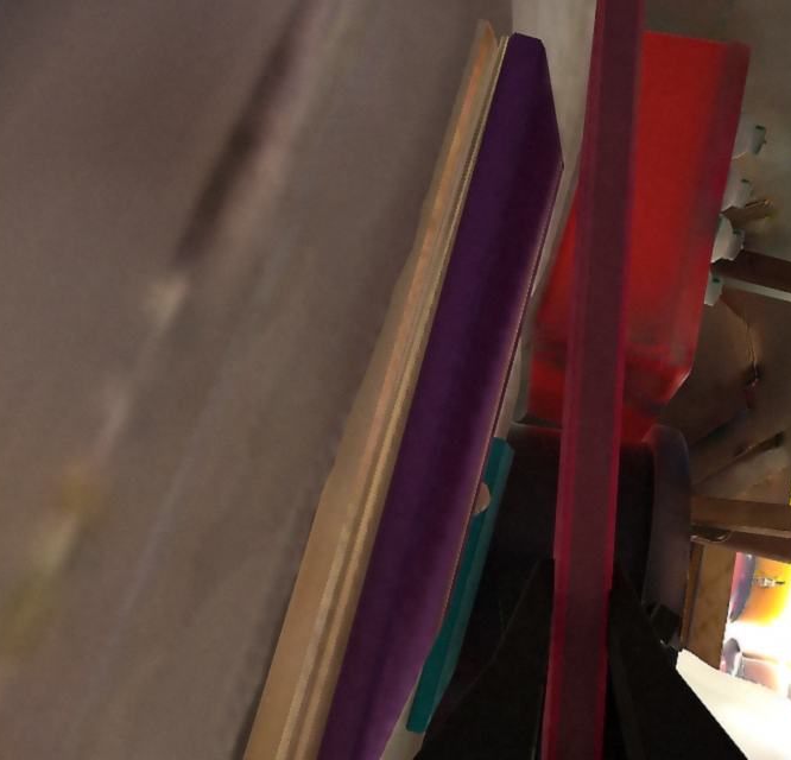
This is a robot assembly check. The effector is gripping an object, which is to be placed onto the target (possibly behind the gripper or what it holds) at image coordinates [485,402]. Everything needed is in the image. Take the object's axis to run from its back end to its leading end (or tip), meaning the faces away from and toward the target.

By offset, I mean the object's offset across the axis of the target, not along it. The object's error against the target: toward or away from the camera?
Toward
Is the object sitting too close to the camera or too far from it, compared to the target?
Too close
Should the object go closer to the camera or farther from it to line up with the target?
Farther
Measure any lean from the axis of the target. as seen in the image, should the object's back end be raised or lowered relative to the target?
it should be lowered.
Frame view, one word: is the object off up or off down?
down
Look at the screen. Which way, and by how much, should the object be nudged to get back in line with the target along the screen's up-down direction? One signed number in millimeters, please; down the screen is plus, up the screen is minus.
-1.2 mm
